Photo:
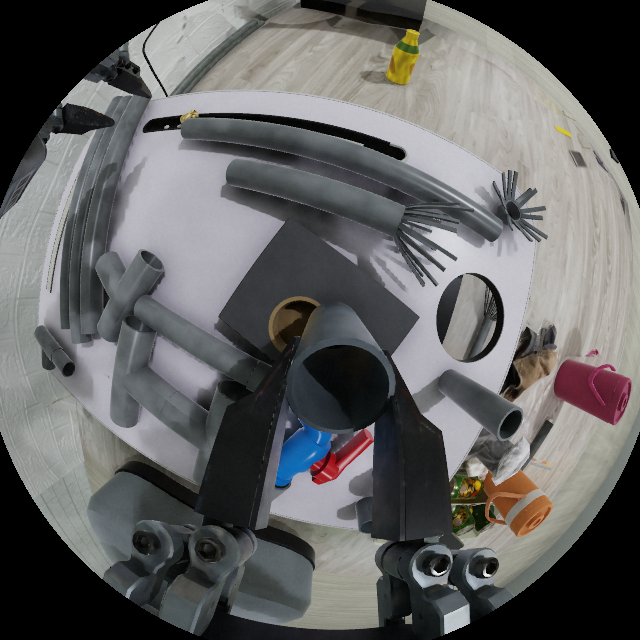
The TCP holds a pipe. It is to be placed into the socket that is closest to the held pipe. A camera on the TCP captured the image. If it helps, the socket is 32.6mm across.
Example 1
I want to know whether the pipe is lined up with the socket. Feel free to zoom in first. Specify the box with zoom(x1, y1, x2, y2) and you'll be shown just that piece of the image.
zoom(200, 230, 430, 460)
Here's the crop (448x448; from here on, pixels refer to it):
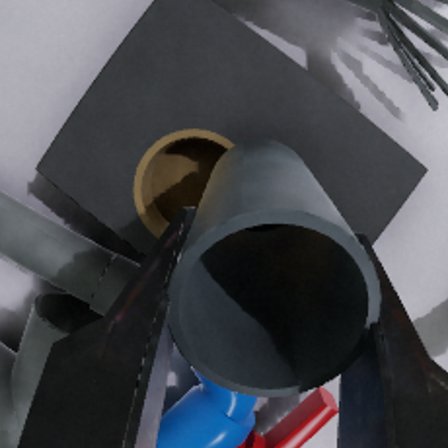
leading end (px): [260, 189]
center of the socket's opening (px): [193, 191]
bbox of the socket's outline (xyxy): [141, 137, 247, 243]
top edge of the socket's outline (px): [193, 136]
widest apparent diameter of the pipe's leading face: 102 px
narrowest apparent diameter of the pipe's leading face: 98 px
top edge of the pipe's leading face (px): [260, 138]
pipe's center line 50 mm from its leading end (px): [267, 252]
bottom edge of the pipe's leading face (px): [259, 237]
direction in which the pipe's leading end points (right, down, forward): [0.03, -0.20, 0.98]
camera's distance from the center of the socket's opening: 13.8 cm
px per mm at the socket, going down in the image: 3.3
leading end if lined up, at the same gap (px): [191, 194]
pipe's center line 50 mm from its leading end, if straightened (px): [272, 222]
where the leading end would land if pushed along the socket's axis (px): [259, 186]
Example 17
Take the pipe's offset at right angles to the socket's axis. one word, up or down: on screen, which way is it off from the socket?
up
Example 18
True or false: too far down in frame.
False
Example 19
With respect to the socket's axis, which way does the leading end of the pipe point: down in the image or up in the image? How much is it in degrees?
up, 6°
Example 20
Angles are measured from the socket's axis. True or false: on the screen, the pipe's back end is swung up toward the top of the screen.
False
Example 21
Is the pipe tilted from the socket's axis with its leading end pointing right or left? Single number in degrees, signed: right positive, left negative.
1
